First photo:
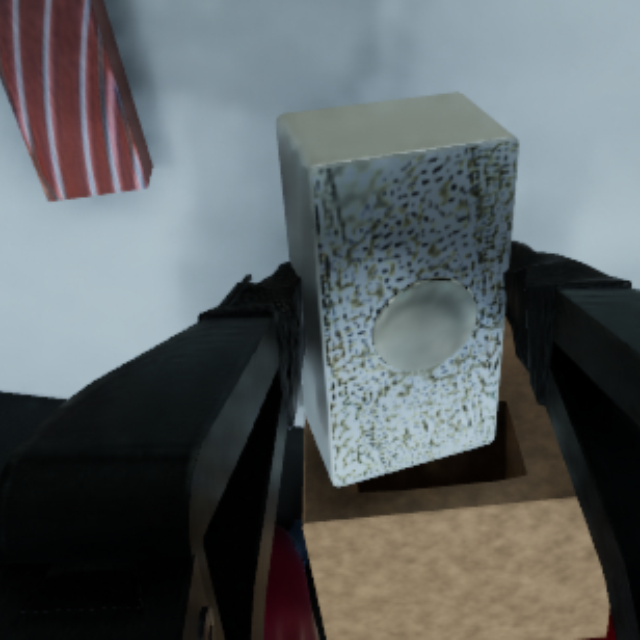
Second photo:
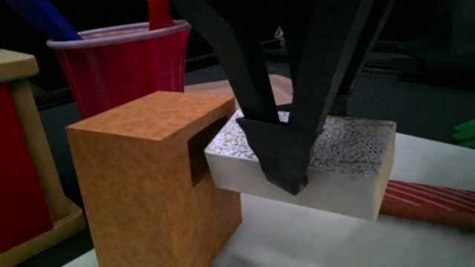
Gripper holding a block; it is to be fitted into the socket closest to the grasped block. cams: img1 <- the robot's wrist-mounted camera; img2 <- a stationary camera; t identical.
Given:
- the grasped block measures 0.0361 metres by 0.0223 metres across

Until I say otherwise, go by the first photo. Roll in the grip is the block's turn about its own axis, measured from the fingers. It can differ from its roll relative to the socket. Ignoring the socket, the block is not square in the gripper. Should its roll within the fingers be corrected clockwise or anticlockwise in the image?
Clockwise

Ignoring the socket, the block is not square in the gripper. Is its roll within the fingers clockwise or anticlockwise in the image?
Anticlockwise

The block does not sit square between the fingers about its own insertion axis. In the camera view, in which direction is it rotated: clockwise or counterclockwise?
Counterclockwise

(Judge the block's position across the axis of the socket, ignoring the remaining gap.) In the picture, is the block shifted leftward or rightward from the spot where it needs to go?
It's shifted leftward.

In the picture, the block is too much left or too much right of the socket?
Too much left

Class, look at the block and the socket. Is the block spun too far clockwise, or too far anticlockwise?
anticlockwise

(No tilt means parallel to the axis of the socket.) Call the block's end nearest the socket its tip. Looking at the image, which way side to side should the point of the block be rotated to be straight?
Right

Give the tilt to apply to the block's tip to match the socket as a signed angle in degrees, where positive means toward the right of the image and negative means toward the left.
+4°
